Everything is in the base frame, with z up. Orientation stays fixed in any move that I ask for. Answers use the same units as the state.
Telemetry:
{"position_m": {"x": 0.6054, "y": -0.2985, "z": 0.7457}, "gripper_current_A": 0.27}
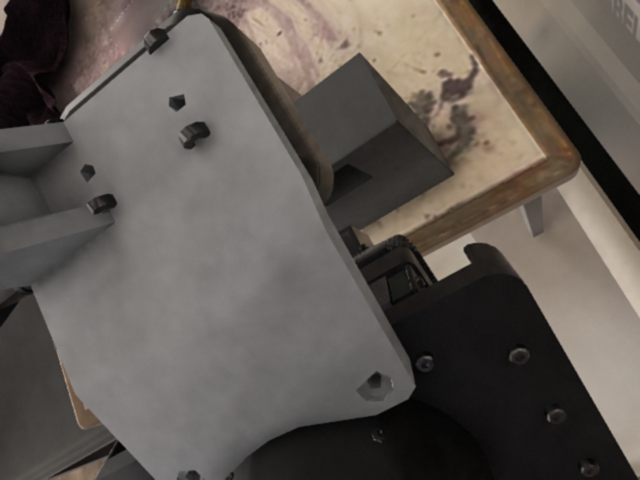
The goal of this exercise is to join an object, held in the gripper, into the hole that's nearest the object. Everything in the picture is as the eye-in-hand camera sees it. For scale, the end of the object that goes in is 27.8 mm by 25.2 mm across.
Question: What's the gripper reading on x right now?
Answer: 0.6054 m
